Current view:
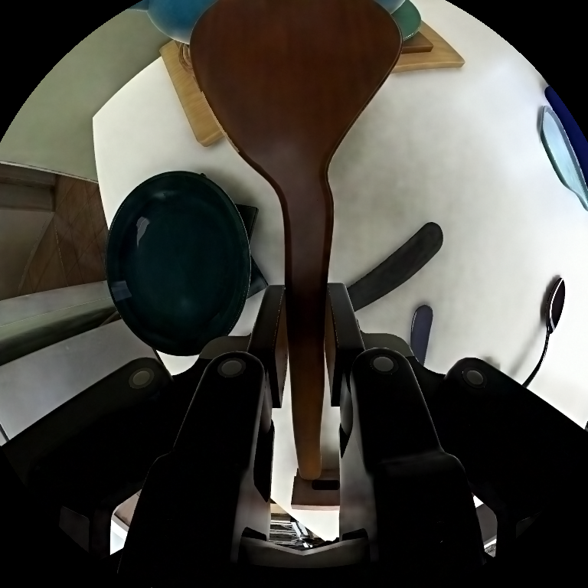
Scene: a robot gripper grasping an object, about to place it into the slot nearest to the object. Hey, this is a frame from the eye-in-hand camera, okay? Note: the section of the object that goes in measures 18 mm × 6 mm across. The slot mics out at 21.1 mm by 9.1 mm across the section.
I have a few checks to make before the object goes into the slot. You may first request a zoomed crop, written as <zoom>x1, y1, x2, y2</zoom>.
<zoom>250, 420, 350, 520</zoom>
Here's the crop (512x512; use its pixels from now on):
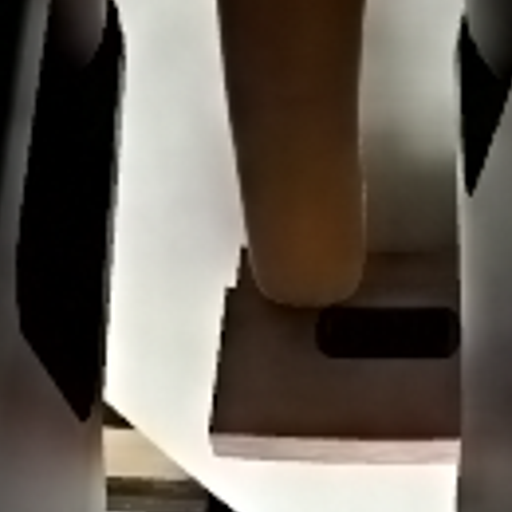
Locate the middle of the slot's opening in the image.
[388, 332]
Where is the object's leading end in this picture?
[307, 293]
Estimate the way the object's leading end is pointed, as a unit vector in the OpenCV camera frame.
[0.05, 0.90, 0.43]
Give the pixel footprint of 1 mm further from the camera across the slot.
5.0
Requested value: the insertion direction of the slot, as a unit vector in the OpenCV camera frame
[0.04, 0.90, 0.43]
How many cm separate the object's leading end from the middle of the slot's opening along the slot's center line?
Unclear at this size: about 0.00 to 1.30 cm. A closer look would settle it.
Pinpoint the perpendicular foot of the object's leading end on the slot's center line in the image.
[388, 332]
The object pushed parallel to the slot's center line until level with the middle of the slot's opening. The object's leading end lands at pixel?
[307, 294]
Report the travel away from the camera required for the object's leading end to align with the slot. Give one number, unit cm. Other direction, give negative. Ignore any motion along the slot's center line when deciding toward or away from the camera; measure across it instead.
-0.62
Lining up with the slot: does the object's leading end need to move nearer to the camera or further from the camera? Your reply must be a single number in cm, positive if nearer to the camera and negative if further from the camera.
0.62
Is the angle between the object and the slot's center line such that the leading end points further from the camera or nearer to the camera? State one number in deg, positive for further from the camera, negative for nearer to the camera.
0
